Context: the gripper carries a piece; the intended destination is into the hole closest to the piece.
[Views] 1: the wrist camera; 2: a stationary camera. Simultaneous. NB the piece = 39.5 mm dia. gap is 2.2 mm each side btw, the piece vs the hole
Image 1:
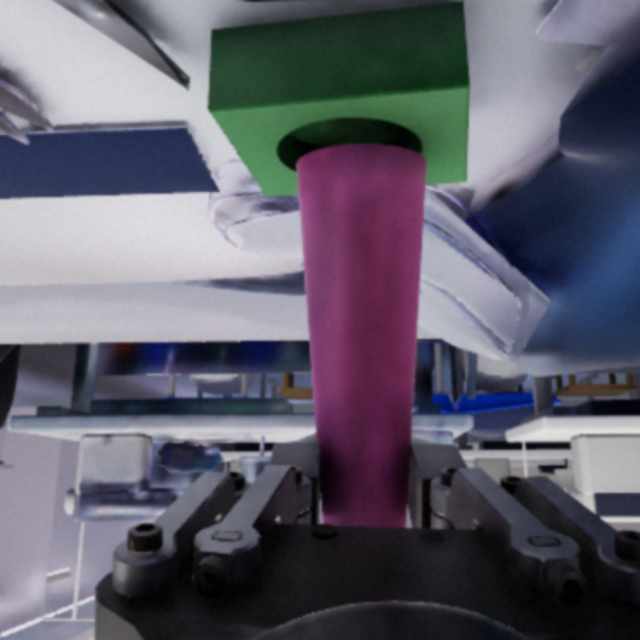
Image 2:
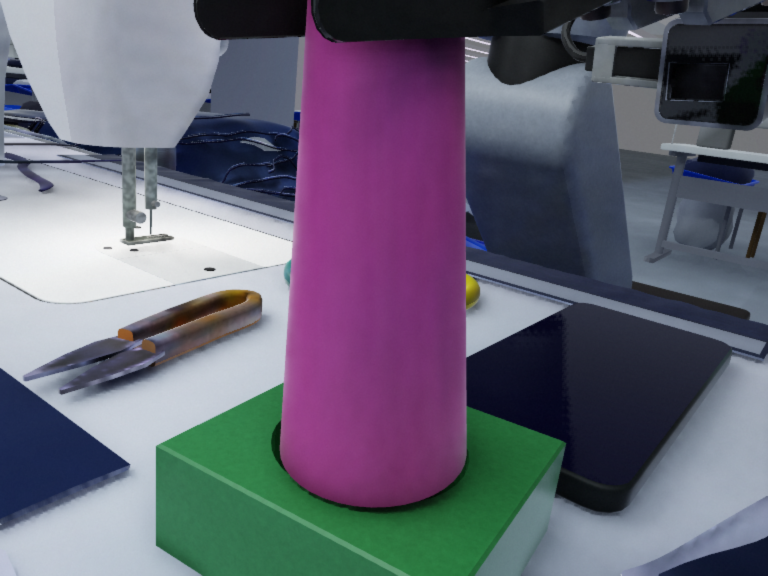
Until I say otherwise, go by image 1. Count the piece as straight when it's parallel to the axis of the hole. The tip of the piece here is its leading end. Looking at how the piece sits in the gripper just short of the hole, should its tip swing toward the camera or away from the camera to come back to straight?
Its tip should swing 5.9° away from the camera.

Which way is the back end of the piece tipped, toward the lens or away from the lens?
Away from the lens

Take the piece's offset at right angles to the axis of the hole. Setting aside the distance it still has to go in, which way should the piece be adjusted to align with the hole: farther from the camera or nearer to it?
Nearer

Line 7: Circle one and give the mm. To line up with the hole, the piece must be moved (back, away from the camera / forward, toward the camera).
Forward, toward the camera, 3.7 mm

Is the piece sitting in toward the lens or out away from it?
out

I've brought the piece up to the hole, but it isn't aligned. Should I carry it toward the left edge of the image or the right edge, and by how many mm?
The left edge, 3.5 mm

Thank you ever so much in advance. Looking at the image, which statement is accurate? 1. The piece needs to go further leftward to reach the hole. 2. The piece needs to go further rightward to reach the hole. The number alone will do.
1
